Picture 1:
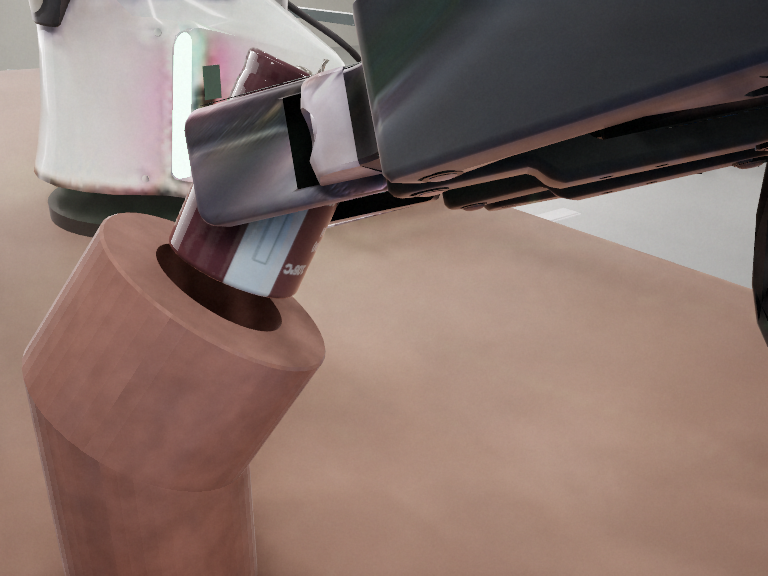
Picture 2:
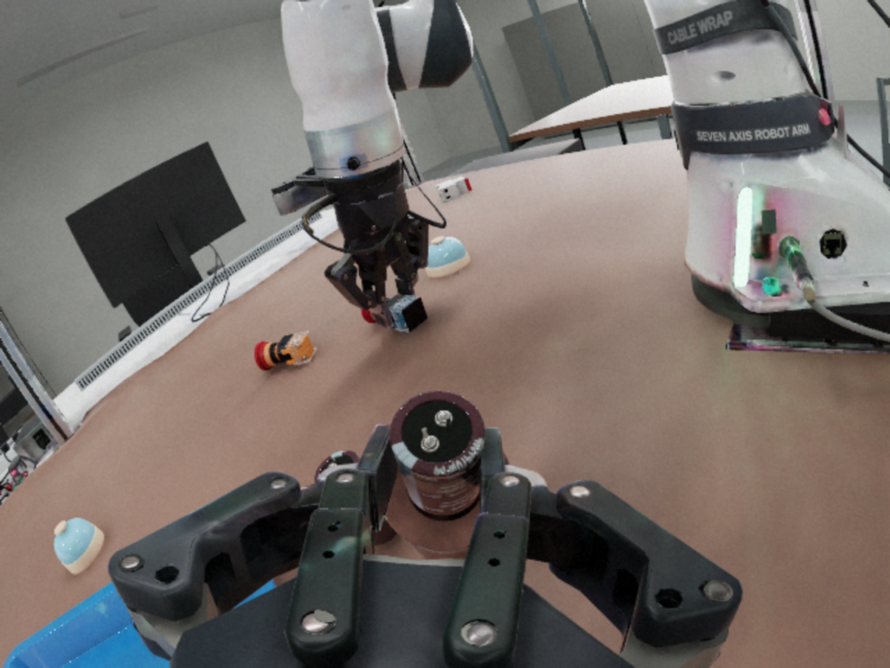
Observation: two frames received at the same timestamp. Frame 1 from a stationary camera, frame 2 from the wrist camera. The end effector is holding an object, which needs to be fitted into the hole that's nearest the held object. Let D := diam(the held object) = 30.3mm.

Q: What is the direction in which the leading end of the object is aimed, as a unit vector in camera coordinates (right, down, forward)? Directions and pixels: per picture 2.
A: [0.05, 0.64, 0.77]

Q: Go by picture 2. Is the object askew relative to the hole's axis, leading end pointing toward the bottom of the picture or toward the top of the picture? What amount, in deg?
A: Down, 9 degrees

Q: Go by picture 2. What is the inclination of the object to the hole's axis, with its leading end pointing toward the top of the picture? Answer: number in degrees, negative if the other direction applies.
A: -9

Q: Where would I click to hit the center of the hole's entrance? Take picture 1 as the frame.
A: (221, 286)

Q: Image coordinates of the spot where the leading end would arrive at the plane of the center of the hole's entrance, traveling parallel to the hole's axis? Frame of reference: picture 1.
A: (220, 286)

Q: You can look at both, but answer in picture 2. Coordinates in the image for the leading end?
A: (443, 480)

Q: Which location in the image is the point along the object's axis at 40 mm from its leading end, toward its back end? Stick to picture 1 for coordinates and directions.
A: (307, 101)

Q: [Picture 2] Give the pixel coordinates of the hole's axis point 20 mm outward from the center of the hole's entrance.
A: (442, 473)

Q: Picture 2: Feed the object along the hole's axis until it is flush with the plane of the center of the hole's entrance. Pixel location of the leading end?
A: (444, 482)

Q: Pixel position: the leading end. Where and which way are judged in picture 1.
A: (232, 268)

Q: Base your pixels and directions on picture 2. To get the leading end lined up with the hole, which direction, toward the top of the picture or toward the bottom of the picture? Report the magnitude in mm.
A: 0 mm

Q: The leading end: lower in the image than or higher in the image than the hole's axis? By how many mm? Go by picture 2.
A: 0 mm

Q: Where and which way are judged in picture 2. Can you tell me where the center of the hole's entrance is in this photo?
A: (444, 483)

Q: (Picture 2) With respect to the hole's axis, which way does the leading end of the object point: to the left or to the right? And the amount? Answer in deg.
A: Right, 1 degree

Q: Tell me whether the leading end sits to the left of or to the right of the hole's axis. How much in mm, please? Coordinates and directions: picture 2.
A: 0 mm

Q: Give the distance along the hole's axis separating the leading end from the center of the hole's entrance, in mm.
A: 5 mm

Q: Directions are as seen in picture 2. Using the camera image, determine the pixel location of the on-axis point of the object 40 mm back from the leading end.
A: (437, 437)
